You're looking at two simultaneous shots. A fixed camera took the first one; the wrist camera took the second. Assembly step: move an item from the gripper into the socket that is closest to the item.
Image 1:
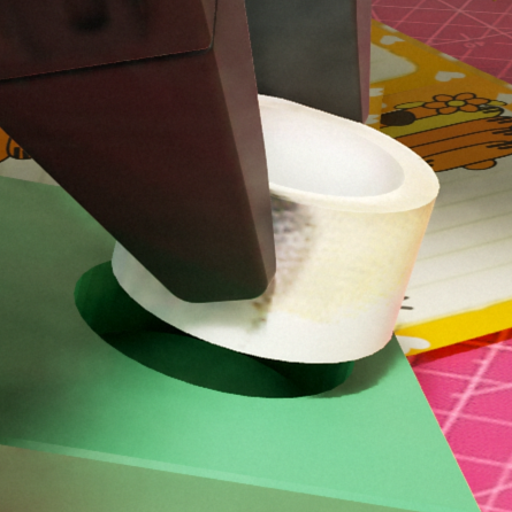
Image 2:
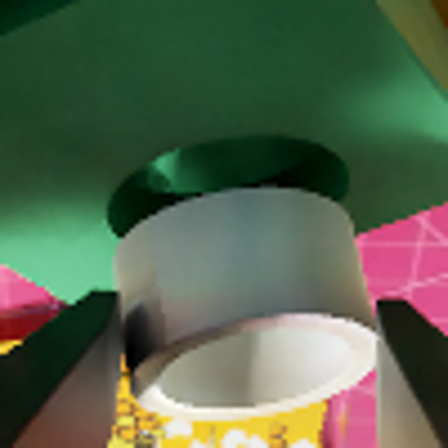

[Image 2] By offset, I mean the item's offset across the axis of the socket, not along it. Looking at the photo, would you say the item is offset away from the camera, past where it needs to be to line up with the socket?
Yes
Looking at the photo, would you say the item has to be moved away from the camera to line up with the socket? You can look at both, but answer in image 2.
No
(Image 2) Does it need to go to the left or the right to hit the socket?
right
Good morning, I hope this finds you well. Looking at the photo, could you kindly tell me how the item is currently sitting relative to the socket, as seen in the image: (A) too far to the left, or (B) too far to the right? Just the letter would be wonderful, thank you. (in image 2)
A
